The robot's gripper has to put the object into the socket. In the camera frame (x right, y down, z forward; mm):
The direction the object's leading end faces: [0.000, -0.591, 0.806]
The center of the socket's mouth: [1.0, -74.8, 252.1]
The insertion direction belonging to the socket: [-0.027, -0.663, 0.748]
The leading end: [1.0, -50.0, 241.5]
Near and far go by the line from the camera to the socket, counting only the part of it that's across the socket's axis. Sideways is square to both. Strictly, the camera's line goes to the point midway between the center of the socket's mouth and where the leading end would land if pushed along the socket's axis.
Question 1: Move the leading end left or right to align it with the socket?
right
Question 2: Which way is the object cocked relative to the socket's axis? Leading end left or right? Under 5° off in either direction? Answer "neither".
neither
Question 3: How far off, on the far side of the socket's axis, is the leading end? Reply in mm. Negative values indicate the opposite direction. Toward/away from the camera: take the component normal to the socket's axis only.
11.5
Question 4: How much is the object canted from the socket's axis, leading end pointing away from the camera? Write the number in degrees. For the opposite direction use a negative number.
5
